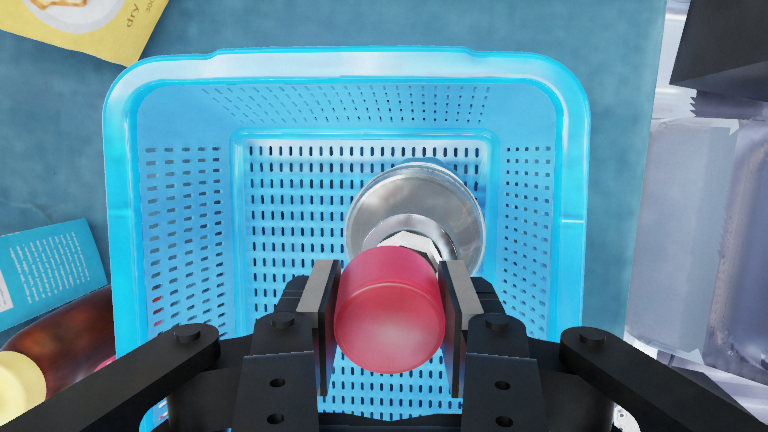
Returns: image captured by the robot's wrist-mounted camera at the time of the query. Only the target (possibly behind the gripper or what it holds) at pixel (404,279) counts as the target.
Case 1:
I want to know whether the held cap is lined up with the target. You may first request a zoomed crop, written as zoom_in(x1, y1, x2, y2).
zoom_in(310, 200, 510, 400)
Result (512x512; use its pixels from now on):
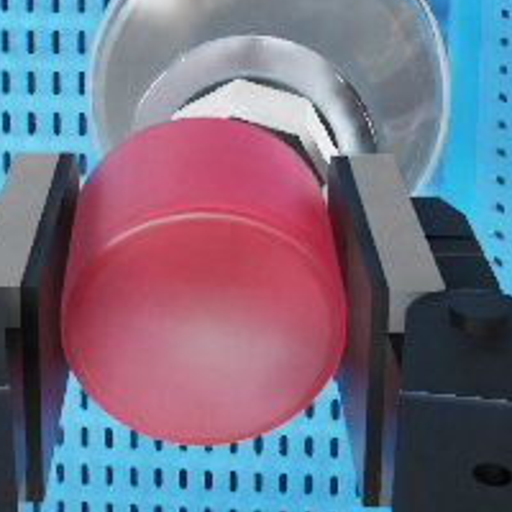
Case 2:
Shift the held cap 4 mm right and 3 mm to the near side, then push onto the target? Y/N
No. Tilt the held cap's rear end 9° left and 12° to the near side, pivoting on its leading end. Then make that move, and guide it straight on.
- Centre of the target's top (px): [241, 204]
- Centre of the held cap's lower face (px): [200, 232]
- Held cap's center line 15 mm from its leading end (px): [203, 303]
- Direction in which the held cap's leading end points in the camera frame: [-0.01, -0.37, 0.93]
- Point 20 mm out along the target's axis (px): [230, 252]
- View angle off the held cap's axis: 29°
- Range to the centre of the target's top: 16.6 cm
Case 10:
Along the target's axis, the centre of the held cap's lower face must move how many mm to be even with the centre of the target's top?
Can't tell exactly when looking along the axis: about 0 to 15 mm. A look from the side would settle it.
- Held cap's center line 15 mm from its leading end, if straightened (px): [188, 271]
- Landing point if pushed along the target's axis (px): [203, 222]
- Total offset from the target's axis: 5 mm
